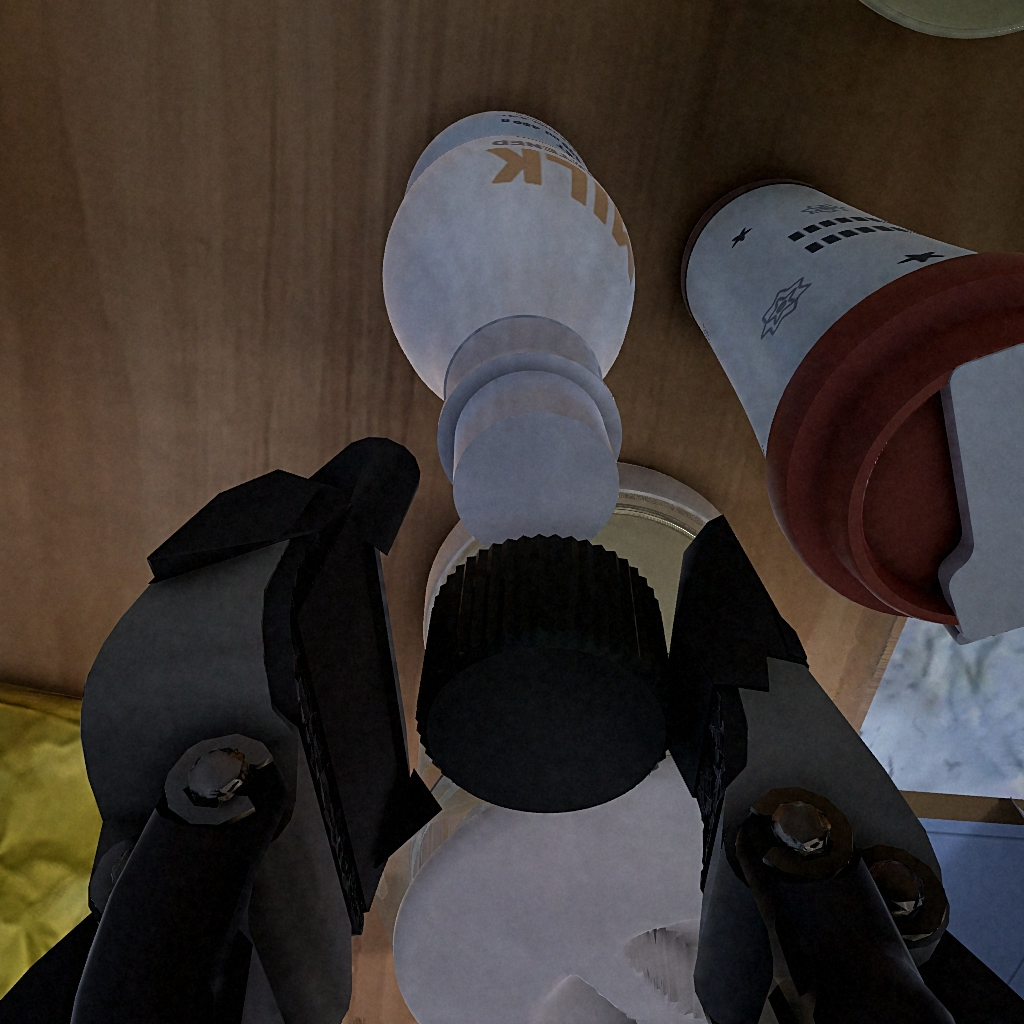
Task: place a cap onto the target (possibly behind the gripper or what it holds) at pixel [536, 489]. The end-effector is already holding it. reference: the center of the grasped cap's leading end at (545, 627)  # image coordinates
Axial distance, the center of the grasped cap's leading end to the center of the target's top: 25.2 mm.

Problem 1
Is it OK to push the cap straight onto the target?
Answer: No. Tilt the cap's rear end 5° to the right and 4° toward the viewer, pivoting on its leading end. Move the cap 1 mm to the right and 8 mm toward the viewer. Then slide it straight on.
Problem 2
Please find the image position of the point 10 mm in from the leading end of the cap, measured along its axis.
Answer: (545, 679)
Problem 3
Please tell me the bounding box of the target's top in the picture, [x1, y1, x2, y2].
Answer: [452, 411, 619, 560]
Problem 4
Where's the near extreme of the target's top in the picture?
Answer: (526, 412)
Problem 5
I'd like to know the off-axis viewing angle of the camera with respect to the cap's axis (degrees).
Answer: 41°
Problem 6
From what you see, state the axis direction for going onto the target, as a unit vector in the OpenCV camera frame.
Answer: [-0.04, -0.49, 0.87]
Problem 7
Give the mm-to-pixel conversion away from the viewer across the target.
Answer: 5.7
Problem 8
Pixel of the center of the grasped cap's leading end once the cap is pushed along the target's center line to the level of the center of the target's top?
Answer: (534, 533)
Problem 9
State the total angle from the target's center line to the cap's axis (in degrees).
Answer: 6°
